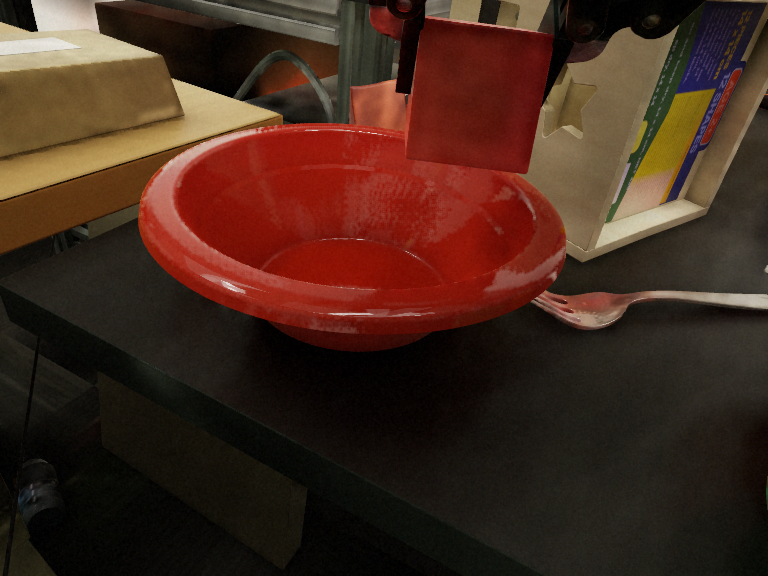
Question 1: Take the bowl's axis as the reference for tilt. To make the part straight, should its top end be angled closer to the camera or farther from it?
It should be angled closer to the camera.
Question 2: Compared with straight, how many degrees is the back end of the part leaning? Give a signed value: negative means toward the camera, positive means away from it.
+7°
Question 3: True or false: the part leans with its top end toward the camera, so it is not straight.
False
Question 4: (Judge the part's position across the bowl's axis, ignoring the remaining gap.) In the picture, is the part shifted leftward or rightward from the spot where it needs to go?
It's shifted rightward.
